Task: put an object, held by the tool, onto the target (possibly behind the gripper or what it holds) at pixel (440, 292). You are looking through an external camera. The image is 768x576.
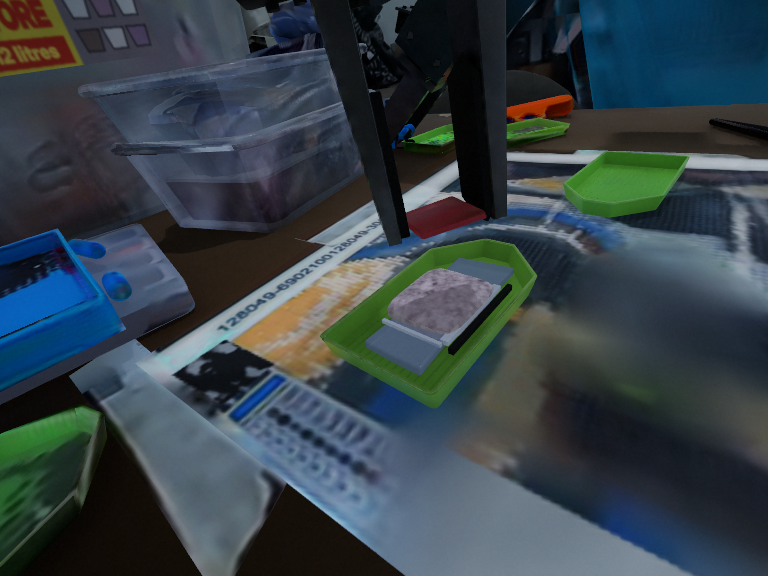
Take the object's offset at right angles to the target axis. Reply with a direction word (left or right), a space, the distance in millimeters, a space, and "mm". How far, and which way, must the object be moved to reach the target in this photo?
left 1 mm
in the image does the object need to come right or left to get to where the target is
left
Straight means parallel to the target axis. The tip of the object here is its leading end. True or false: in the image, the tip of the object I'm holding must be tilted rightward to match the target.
False
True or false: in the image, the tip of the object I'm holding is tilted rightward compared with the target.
True
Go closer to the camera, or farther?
Farther.
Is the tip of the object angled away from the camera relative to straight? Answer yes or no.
no
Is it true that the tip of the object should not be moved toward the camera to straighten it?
Yes
